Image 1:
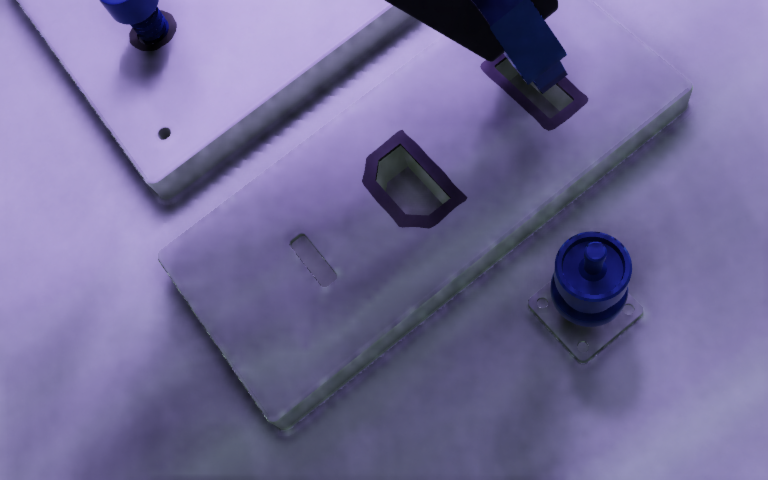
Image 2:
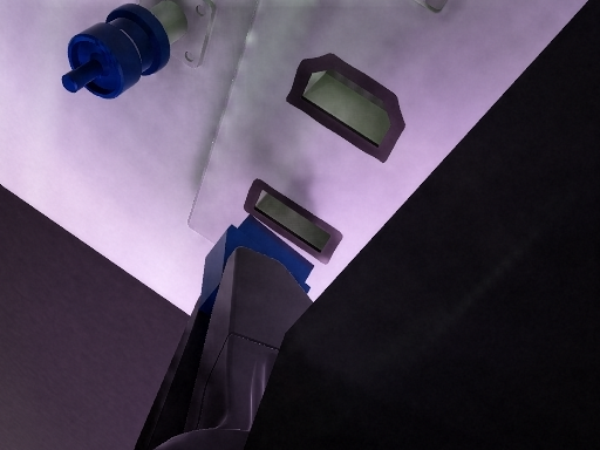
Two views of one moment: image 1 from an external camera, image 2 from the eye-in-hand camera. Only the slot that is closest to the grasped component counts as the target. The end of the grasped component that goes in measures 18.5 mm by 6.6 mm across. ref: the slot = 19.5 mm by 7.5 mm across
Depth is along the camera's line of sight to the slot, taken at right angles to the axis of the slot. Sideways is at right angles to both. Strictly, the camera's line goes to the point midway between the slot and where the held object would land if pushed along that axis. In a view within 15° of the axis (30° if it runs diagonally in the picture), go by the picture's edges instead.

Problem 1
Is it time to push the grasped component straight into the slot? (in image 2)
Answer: Not yet. Swing the grasped component's tail end 17 degrees away from the viewer, pivoting on its leading end. Turn it 9 degrees anticlockwise, as seen from its tail end. Shift the grasped component 1.0 mm to the left. Then push it straight in.
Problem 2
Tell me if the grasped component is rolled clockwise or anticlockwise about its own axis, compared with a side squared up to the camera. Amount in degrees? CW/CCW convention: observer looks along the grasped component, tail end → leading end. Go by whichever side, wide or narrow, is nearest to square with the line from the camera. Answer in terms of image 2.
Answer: Clockwise, 3 degrees
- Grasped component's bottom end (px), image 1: [531, 54]
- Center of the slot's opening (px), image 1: [533, 82]
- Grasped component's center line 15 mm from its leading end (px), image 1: [511, 22]
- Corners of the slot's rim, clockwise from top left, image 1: [493, 66], [517, 47], [575, 99], [550, 119]
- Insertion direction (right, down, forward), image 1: [0.18, 0.37, 0.91]
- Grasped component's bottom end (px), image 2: [274, 249]
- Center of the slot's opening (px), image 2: [291, 221]
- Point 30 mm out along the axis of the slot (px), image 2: [222, 306]
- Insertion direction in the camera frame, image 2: [0.46, -0.58, 0.67]
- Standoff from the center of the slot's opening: 9.5 mm
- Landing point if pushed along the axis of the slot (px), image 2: [294, 224]
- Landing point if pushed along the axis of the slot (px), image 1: [531, 79]
